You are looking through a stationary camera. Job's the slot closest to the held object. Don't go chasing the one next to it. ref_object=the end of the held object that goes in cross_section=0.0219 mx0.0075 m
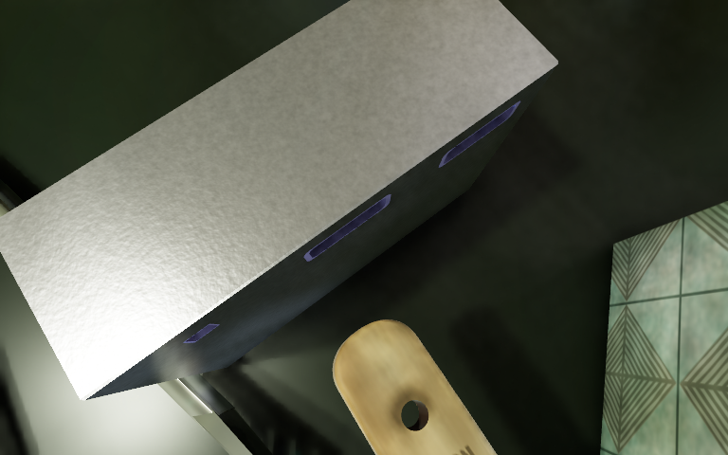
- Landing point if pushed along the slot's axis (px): (305, 258)
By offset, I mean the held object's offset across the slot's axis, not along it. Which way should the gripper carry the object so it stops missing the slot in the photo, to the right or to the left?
It should carry it to the right.
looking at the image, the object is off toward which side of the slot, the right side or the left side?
the left side
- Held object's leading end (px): (357, 330)
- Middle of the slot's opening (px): (348, 228)
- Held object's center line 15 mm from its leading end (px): (393, 387)
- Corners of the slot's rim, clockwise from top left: (308, 252), (386, 196), (384, 206), (312, 258)
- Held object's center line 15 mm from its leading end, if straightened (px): (396, 385)
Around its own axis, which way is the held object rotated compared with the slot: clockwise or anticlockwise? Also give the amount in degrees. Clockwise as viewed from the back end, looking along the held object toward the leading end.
11° clockwise
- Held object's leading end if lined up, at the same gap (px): (401, 297)
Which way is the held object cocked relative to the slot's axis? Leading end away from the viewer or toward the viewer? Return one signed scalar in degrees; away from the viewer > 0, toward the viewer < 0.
-1
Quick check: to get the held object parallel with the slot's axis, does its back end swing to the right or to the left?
Right
